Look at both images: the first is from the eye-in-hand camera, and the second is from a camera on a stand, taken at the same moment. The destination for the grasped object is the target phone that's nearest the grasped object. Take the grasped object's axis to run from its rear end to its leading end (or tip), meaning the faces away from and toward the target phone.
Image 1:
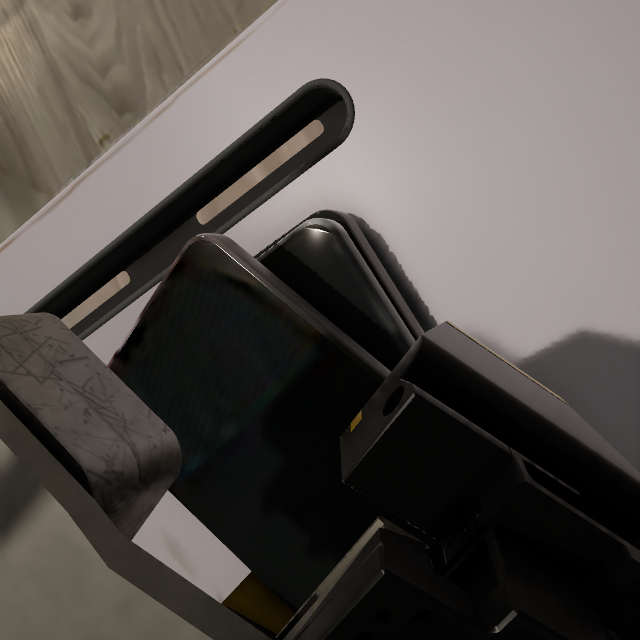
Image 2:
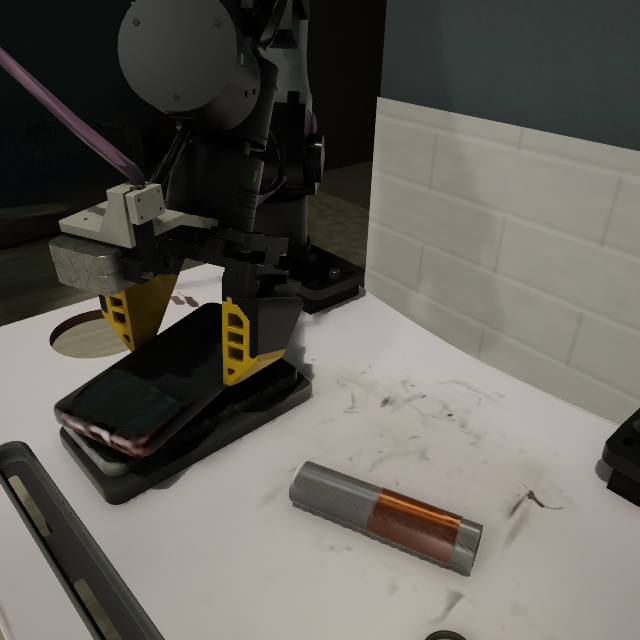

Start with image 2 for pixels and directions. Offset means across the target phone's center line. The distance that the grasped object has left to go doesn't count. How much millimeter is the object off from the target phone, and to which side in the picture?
0.7 mm to the left
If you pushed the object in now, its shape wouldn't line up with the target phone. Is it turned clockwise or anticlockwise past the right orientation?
It's turned anticlockwise past it.
